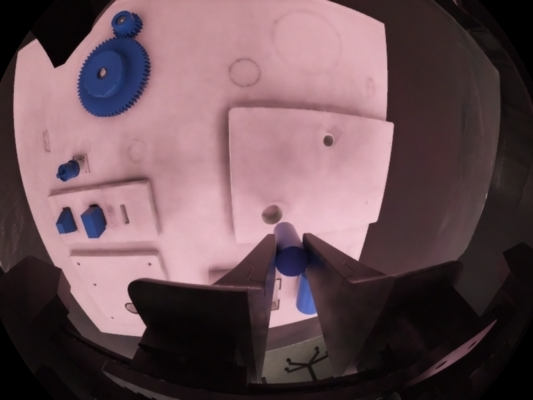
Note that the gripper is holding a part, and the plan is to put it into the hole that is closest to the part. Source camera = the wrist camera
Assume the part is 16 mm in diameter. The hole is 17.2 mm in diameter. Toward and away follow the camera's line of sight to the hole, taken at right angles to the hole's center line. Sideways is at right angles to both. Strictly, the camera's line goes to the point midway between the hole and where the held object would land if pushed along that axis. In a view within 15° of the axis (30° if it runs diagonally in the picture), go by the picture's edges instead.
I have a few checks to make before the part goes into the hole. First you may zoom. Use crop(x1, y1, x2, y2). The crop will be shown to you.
crop(250, 180, 360, 290)
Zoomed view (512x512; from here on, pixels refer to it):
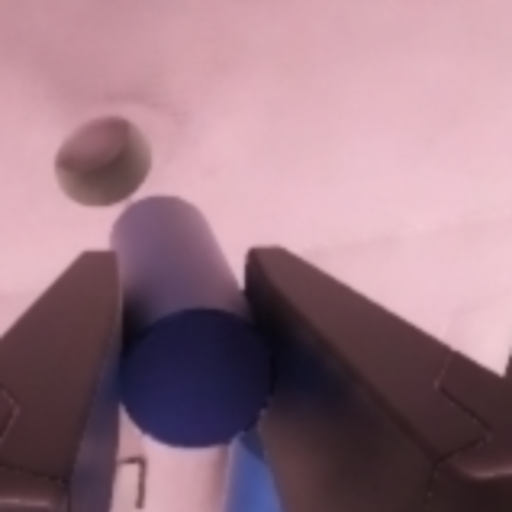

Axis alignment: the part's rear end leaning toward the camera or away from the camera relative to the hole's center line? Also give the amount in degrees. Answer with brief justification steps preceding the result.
Leading end at (160, 245)
50 mm back along its center line: (198, 382)
If it were straight, that would be at (300, 474)
The difference has a component of 106.5 px toward the camera
At about 5.99 px/mm, that's 106.5 / 5.99 = 17.8 mm
Its rear end leans asin(17.8 / 50) = 21° that way, so its leading end points away from the camera
Answer: toward, 21°

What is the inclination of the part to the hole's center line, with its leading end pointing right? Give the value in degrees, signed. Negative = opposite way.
5

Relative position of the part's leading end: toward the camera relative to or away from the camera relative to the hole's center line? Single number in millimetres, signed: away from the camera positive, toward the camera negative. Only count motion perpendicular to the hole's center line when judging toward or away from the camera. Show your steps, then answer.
Leading end at (160, 245), hole at (104, 163)
Gap along the axis ≈ 24.2 mm
Pushed straight in, it lands at (117, 173)
Its miss has a component of 15.5 px away from the camera
Scale that way ≈ 4.94 px/mm
Offset = 15.5 / 4.94 = 3.1 mm
Answer: 3.1

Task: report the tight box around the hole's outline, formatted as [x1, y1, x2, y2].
[55, 117, 152, 207]

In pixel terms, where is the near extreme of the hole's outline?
(81, 124)
